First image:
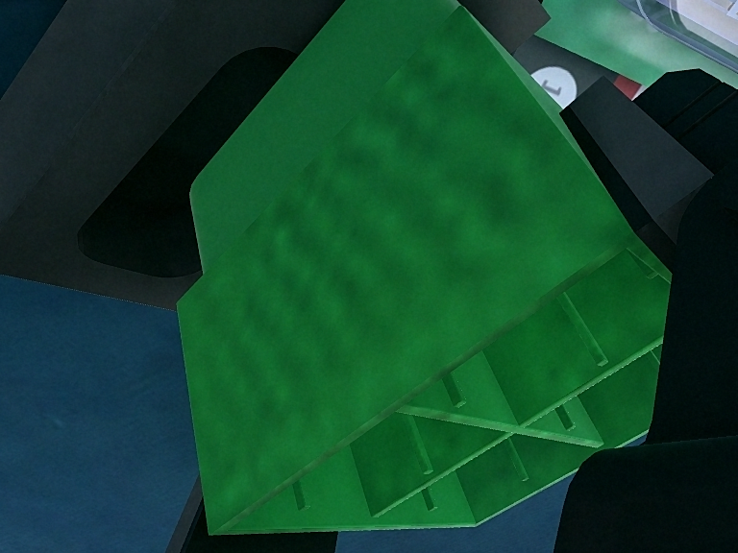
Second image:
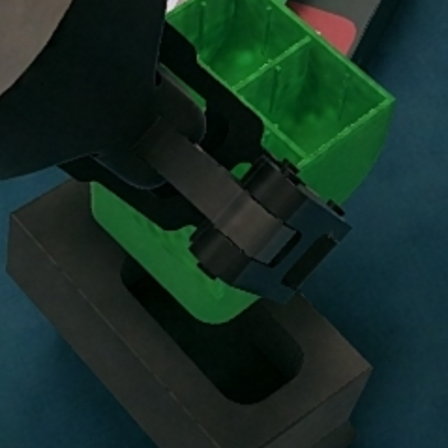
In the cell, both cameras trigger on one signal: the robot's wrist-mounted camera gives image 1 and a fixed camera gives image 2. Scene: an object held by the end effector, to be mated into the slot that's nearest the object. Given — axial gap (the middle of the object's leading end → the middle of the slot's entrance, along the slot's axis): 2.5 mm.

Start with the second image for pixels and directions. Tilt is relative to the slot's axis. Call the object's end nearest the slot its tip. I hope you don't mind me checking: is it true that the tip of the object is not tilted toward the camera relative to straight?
Yes
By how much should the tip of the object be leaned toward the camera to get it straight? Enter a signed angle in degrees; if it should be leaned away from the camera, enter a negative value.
2°
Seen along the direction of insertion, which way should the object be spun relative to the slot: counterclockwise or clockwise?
It should be spun clockwise.
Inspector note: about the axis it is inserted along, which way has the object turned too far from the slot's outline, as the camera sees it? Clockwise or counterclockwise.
counterclockwise
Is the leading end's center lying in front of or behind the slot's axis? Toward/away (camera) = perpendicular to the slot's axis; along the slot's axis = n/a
behind
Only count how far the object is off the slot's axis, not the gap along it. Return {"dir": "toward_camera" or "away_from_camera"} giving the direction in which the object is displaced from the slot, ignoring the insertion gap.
{"dir": "away_from_camera"}
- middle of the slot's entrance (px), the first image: (214, 182)
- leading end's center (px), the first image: (330, 126)
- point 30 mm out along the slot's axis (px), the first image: (247, 316)
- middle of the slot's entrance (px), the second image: (211, 314)
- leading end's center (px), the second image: (179, 242)
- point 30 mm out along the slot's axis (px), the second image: (227, 258)
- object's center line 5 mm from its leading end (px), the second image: (180, 233)
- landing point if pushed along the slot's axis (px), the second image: (178, 247)
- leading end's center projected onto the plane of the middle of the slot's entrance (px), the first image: (326, 117)
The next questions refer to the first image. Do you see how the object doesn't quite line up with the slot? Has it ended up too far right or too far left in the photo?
It's ended up too far right.
